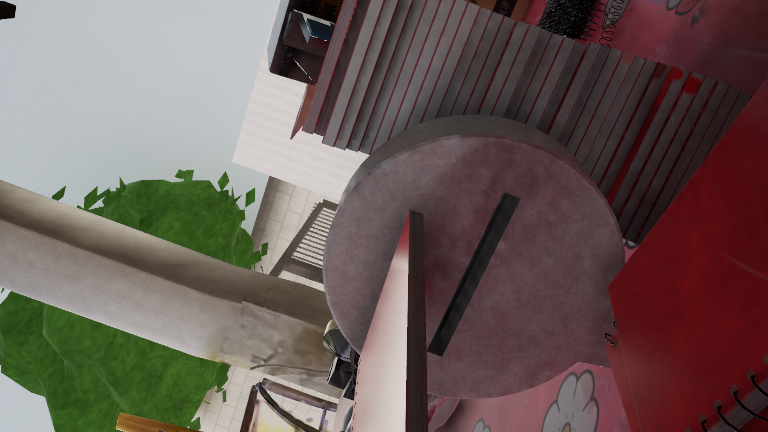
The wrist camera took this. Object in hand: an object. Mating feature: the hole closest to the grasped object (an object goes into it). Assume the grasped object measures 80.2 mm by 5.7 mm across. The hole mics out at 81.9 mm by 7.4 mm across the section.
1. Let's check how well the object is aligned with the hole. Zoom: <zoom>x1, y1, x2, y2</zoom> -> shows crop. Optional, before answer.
<zoom>200, 42, 590, 432</zoom>
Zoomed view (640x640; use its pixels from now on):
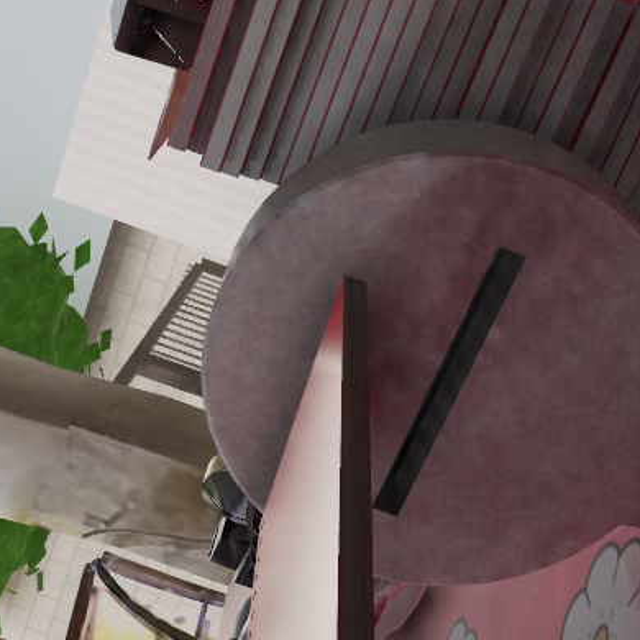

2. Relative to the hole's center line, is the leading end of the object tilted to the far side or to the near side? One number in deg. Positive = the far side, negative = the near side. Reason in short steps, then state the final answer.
If it were straight, the object would be seen about 30° from end-on
It's seen about 36° from end-on
Its back end leans 36 - 30 = 6° to the far side, so its leading end points to the near side
=> -6

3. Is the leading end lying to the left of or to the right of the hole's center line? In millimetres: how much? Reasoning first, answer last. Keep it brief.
Leading end at (309, 410), hole at (444, 389)
Gap along the axis ≈ 6.2 mm
Pushed straight in, it lands at (311, 398)
Its miss has a component of 133.3 px left
Scale that way ≈ 3.89 px/mm
Offset = 133.3 / 3.89 = 34.3 mm
=> 34.3 mm left

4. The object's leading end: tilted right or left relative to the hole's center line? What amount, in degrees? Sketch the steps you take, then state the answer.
Leading end at (309, 410)
50 mm back along its center line: (300, 551)
If it were straight, that would be at (294, 531)
The difference has a component of 5.3 px right
At about 4.73 px/mm, that's 5.3 / 4.73 = 1.1 mm
Its back end leans asin(1.1 / 50) = 1° that way, so its leading end points left
=> 1° left

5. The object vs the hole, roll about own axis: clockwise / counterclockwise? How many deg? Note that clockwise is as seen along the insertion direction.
5° counterclockwise

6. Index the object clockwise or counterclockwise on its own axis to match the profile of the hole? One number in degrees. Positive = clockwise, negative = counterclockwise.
5

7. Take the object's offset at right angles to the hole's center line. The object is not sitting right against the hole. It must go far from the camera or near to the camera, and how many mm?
Near to the camera, by 3.1 mm.

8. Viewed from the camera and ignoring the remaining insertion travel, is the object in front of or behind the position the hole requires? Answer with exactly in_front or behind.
behind
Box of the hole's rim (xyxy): [371, 246, 526, 516]
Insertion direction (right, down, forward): [0.07, -0.39, 0.92]
